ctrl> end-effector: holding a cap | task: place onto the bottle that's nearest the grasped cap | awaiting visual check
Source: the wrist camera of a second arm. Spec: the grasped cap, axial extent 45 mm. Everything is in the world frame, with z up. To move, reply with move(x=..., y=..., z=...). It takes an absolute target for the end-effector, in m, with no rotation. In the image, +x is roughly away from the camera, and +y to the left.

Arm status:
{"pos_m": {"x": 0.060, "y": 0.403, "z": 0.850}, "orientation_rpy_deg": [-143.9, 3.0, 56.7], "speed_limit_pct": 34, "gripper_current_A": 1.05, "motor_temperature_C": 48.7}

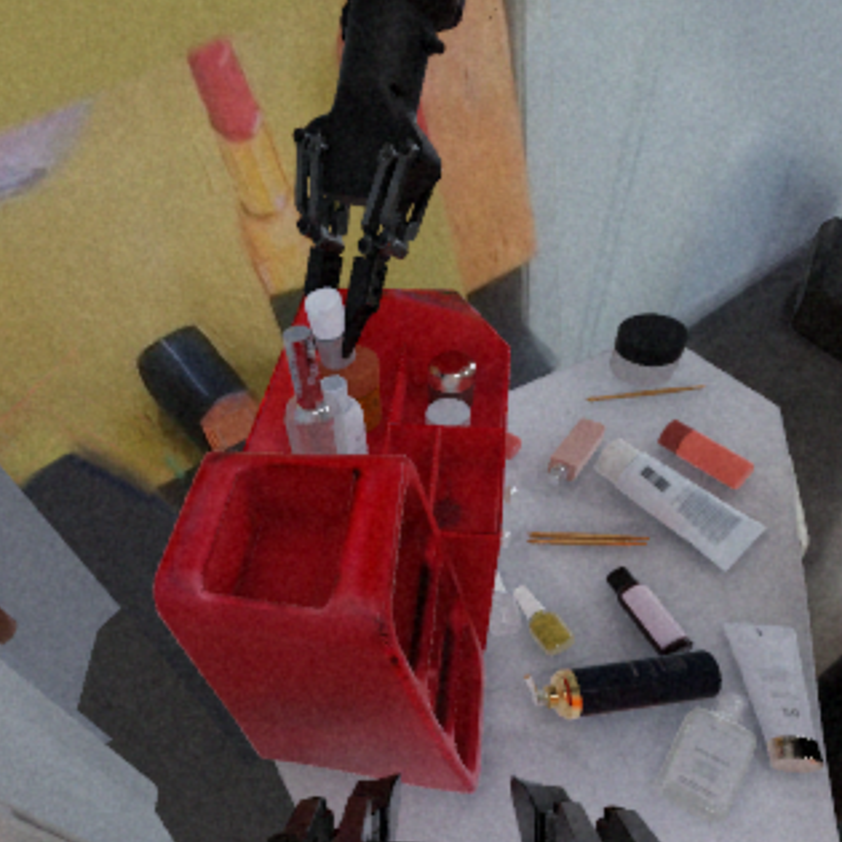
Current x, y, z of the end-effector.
{"x": 0.060, "y": 0.403, "z": 0.850}
